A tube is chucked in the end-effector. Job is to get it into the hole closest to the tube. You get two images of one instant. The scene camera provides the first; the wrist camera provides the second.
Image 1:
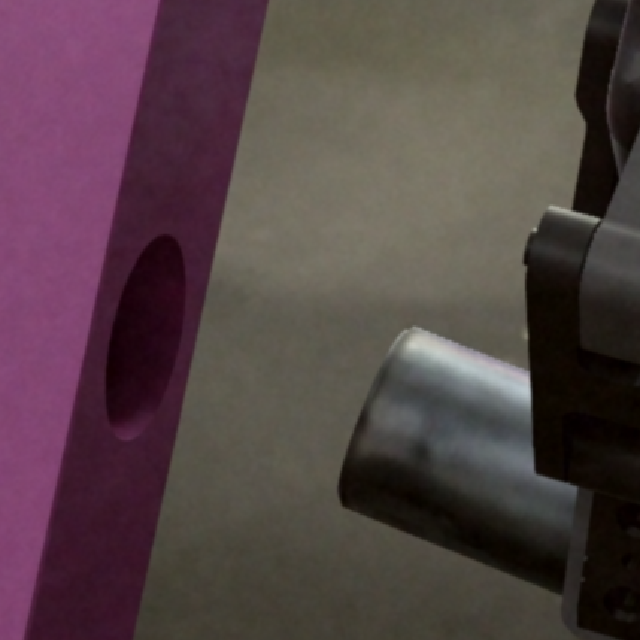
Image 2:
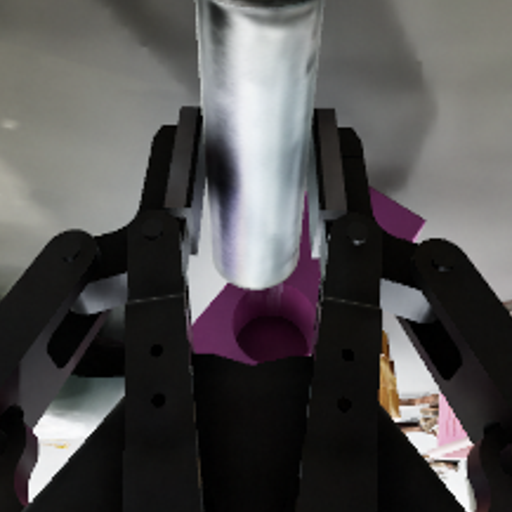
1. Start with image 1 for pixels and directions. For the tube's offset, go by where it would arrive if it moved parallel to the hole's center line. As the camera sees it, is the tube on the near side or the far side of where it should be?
the far side
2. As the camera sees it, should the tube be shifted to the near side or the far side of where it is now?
the near side
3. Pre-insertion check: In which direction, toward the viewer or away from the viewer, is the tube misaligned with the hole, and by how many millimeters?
Away from the viewer, 14 mm
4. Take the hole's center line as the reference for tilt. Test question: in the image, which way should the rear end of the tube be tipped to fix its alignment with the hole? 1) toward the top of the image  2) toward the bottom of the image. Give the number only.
1
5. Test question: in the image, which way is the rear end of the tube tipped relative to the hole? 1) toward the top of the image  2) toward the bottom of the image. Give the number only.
2
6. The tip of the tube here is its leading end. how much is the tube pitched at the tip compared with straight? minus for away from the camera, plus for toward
+8°
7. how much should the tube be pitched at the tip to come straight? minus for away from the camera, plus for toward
-8°
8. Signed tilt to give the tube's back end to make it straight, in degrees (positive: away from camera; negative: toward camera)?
-8°
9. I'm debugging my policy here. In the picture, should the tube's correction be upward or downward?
Upward
